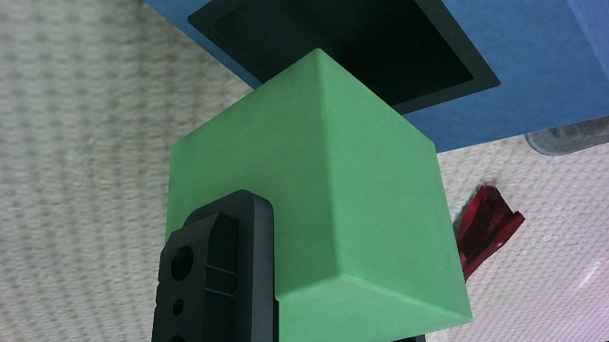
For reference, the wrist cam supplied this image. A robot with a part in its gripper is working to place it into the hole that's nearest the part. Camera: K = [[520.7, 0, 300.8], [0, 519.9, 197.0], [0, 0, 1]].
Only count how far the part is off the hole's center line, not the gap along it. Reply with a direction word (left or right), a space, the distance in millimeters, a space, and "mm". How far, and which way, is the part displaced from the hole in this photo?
left 2.7 mm
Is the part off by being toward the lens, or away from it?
Away from the lens, 9.8 mm.
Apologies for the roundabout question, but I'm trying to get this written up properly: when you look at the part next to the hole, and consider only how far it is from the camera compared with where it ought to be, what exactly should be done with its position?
Move it closer to the camera
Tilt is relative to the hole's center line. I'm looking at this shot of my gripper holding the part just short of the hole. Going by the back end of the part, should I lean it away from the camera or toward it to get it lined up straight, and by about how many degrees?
Away from the camera, 5°
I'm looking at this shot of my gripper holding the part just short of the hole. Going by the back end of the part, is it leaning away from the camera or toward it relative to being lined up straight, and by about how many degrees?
Toward the camera, 5°
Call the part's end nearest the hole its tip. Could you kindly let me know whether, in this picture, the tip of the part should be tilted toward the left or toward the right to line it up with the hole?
The tip should be tilted toward the right.
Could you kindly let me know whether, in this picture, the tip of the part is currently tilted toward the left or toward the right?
The tip is tilted toward the left.
